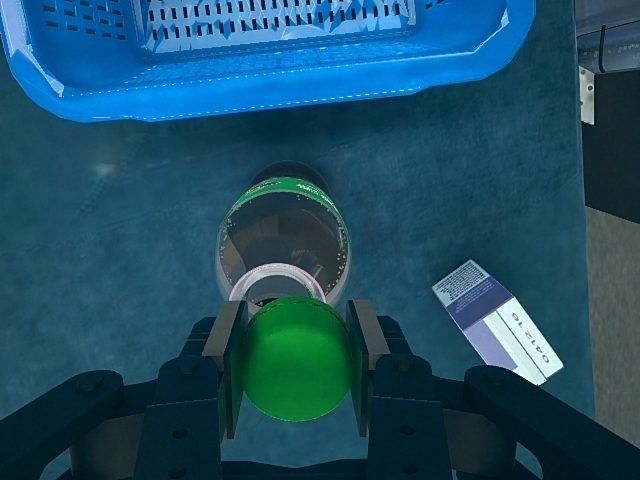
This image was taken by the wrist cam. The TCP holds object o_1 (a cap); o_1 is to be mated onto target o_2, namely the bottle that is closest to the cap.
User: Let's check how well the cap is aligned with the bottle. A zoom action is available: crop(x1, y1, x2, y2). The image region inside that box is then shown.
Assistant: crop(190, 200, 440, 450)
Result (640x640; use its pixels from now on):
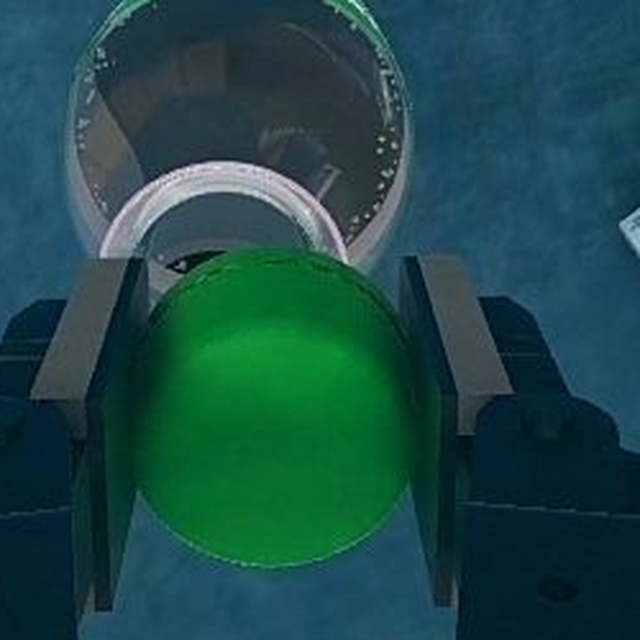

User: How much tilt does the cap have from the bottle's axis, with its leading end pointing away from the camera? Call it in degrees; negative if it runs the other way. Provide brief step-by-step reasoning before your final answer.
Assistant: If it were straight, the cap would be seen about 25° from end-on
It's seen about 31° from end-on
Its tail end leans 31 - 25 = 6° away from the camera, so its leading end points toward the camera
Answer: -6

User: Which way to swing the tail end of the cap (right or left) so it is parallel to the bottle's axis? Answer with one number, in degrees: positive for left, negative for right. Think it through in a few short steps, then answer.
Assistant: Leading end at [273, 367]
10 mm back along its center line: [273, 416]
If it were straight, that would be at [273, 408]
The difference has a component of 1.3 px right
At about 9.46 px/mm, that's 1.3 / 9.46 = 0.1 mm
Its tail end leans asin(0.1 / 10) = 1° that way, so its leading end points left
Answer: +1

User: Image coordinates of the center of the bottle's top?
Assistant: [218, 336]

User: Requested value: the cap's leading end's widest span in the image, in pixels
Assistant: 271 px

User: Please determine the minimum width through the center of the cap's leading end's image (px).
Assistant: 236 px

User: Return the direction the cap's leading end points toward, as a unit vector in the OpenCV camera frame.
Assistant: [-0.05, -0.34, 0.94]

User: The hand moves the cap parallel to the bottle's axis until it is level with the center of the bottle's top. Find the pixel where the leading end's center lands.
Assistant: [273, 335]
